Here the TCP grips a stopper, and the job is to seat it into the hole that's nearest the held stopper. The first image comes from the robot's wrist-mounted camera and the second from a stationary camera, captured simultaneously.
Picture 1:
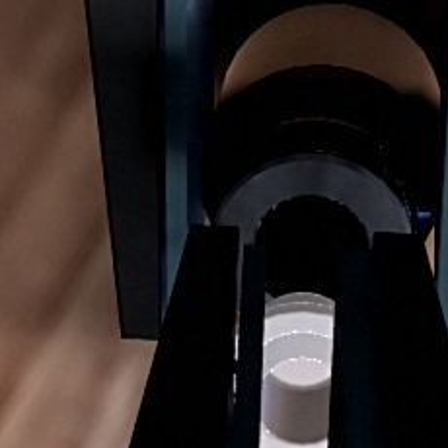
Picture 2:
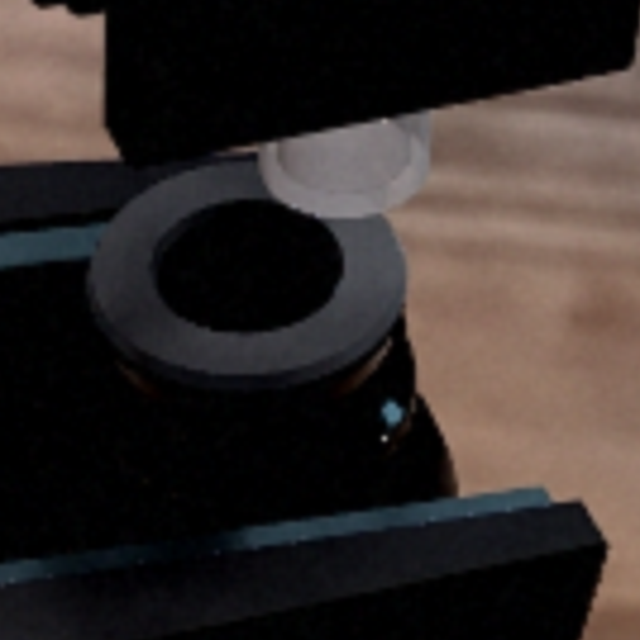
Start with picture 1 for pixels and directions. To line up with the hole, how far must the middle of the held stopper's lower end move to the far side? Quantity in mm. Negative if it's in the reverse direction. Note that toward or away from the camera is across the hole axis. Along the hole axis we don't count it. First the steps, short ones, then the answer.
Picture 1: leading end at x=302, y=341, hole at x=310, y=253
Picture 2: leading end at x=344, y=165, hole at x=247, y=265
Let g be the gap along the axis, d the offset away from picture 1's camera, and s the offset to the right in picture 1
s ≈ 0.4 mm
In picture 1 it looks 8.1 mm out along the axis: 0.37 g + 0.93 d = 8.1
In picture 2 it looks 5.6 mm out along the axis: 0.72 g + 0.17 d + 0.68 s = 5.6
Solving: g = 5.9 mm, d = 6.4 mm
=> -6.4

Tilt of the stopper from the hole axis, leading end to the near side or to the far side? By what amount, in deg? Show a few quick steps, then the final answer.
If it were straight, the stopper would be seen about 24° from end-on
It's seen about 25° from end-on
Its back end leans 25 - 24 = 1° to the far side, so its leading end points to the near side
=> 1 degree to the near side

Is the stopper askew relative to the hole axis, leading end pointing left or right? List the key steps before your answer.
Leading end at x=302, y=341
10 mm back along its center line: x=302, y=389
If it were straight, that would be at x=296, y=387
The difference has a component of 6.4 px right
At about 11.43 px/mm, that's 6.4 / 11.43 = 0.6 mm
Its back end leans asin(0.6 / 10) = 3° that way, so its leading end points left
=> Left
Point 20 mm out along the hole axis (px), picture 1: x=298, y=339
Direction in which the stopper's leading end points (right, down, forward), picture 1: [0.03, -0.28, 0.96]
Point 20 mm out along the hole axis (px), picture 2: x=233, y=11
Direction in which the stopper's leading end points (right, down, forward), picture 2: [-0.01, 0.73, 0.68]
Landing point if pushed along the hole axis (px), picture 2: x=346, y=239
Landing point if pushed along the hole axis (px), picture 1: x=306, y=315

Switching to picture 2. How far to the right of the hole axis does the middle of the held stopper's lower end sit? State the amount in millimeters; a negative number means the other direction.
6.0
